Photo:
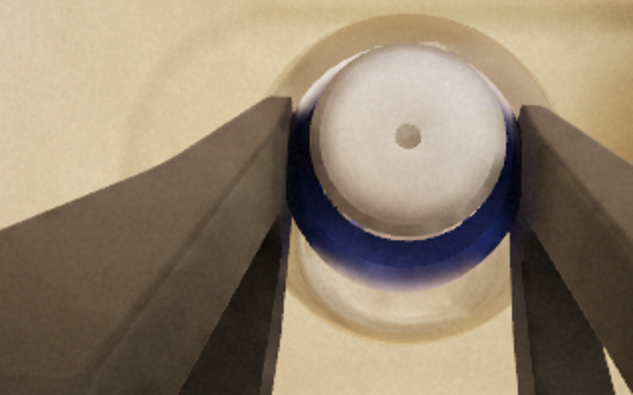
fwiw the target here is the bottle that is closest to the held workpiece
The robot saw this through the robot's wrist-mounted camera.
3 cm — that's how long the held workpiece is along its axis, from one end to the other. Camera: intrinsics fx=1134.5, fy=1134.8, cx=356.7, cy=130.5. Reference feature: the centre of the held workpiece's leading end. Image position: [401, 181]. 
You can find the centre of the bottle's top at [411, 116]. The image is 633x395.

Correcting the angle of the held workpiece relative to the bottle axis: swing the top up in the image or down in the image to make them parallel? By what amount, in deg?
0°

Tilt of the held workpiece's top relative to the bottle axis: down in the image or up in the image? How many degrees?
0°

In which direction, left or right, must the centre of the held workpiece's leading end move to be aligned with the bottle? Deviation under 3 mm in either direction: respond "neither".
neither

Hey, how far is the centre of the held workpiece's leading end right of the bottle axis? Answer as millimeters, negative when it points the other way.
-1.6

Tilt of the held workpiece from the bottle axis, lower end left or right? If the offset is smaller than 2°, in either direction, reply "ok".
ok

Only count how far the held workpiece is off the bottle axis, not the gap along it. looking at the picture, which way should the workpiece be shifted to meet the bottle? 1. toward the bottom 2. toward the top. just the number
2

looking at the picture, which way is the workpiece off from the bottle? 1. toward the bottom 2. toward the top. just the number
1

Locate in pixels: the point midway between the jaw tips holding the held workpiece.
[403, 149]

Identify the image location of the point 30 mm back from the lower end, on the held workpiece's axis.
[408, 136]

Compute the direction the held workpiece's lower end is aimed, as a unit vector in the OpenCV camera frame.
[0.02, 0.18, 0.98]

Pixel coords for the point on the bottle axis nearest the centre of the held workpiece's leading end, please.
[414, 96]

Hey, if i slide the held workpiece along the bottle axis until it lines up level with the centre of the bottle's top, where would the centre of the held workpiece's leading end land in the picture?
[400, 194]

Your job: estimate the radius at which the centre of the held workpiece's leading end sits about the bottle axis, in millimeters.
10.3 mm
